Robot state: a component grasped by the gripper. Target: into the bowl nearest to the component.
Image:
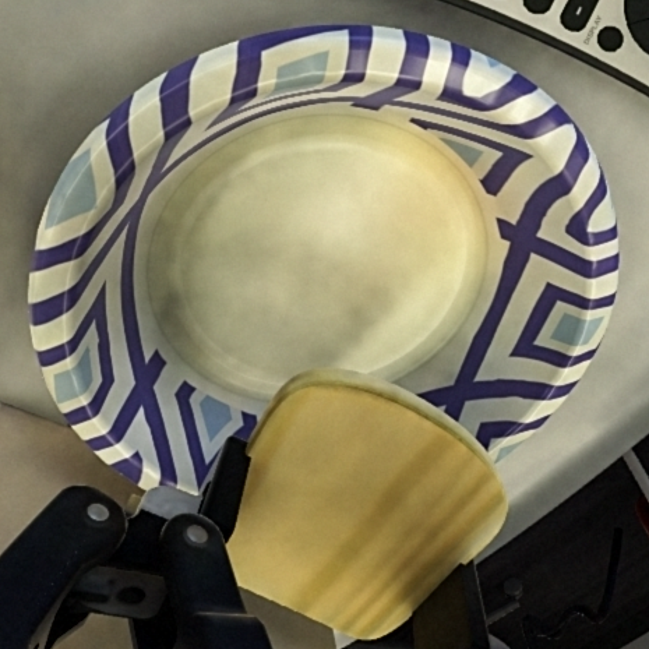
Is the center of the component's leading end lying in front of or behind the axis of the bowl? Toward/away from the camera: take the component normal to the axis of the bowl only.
Behind
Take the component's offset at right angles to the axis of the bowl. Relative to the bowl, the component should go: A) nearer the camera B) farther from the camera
A
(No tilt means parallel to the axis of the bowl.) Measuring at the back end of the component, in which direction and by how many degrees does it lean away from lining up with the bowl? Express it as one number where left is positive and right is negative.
+8°
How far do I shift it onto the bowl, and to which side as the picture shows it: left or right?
7 mm to the right
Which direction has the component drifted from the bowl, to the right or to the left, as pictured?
It has drifted to the left.
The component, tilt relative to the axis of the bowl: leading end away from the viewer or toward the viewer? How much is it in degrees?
18 degrees away
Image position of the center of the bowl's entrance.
x=340, y=342
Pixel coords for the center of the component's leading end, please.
x=352, y=504
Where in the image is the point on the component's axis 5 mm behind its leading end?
x=352, y=516
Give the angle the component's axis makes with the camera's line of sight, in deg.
36
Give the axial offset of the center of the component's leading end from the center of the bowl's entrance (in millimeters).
23
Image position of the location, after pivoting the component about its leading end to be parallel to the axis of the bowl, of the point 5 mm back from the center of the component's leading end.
x=356, y=519
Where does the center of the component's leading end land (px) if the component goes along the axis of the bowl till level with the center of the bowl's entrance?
x=337, y=440
